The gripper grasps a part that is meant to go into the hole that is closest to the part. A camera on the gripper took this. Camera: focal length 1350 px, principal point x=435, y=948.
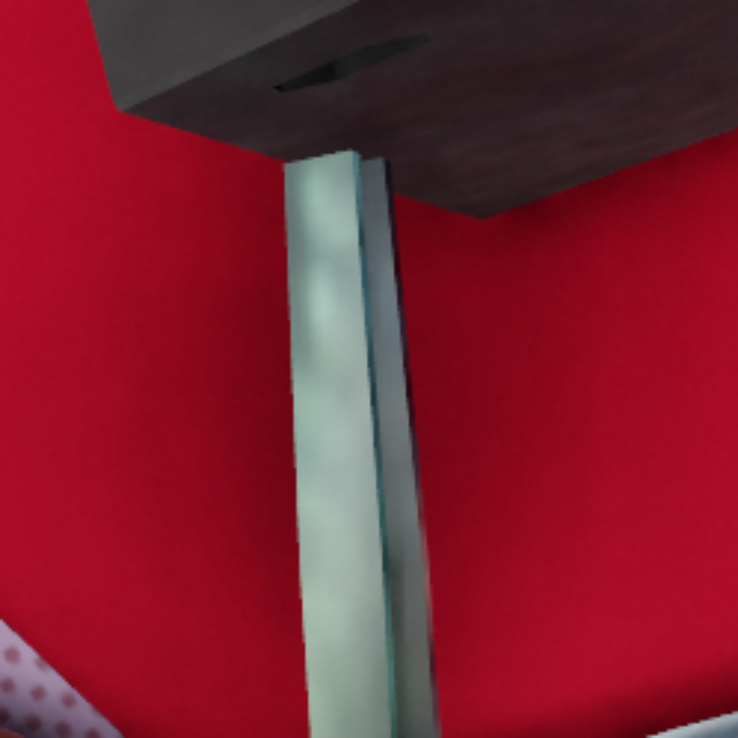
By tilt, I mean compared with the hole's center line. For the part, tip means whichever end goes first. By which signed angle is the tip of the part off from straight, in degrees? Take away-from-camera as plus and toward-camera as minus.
+2°
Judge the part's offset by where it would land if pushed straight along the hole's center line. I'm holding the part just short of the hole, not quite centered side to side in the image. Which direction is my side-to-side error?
Leftward.
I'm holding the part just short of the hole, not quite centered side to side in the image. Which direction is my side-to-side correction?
Rightward.
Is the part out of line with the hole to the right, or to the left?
left
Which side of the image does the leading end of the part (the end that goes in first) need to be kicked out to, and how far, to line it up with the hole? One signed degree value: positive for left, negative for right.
9°
